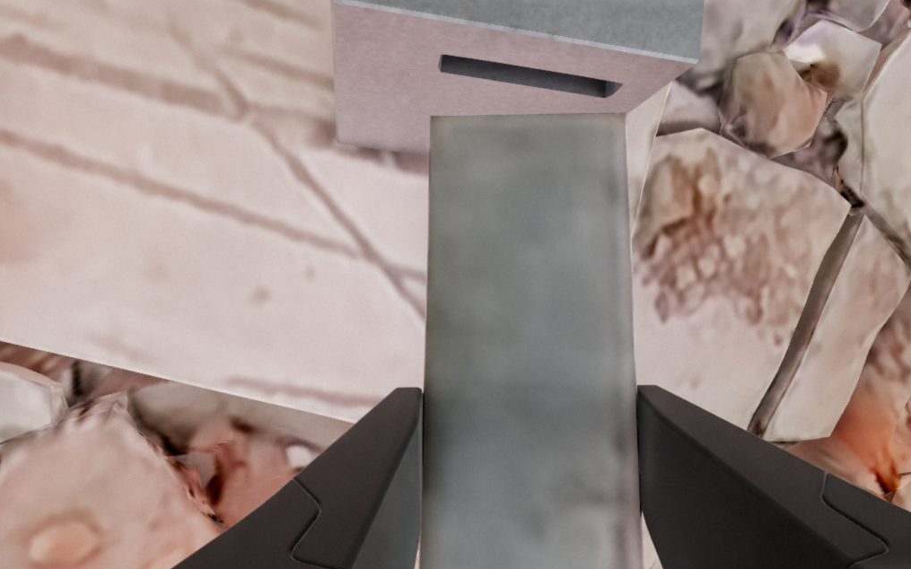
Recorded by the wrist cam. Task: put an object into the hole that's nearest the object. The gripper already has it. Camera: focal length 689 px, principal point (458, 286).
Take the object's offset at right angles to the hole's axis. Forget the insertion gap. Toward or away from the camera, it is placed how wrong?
Too much toward the camera
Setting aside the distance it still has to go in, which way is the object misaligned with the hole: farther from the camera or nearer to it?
Nearer
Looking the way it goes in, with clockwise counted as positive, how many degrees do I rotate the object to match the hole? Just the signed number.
+13
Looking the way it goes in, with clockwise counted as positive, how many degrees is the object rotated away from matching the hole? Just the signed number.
-13
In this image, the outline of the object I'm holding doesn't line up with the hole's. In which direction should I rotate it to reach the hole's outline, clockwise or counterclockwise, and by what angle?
Clockwise, 13°.
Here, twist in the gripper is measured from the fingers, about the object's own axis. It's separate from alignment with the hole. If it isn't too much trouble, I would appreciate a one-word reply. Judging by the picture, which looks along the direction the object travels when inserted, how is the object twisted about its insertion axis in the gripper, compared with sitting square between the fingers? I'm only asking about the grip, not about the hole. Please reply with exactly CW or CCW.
CCW
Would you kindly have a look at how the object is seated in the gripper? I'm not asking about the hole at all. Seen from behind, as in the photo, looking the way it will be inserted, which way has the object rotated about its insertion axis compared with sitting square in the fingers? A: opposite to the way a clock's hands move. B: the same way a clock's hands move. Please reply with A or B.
A
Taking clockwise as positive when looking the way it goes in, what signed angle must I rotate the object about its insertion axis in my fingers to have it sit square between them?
5°
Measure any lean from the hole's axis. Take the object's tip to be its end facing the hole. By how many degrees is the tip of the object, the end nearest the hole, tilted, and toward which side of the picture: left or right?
6° to the left
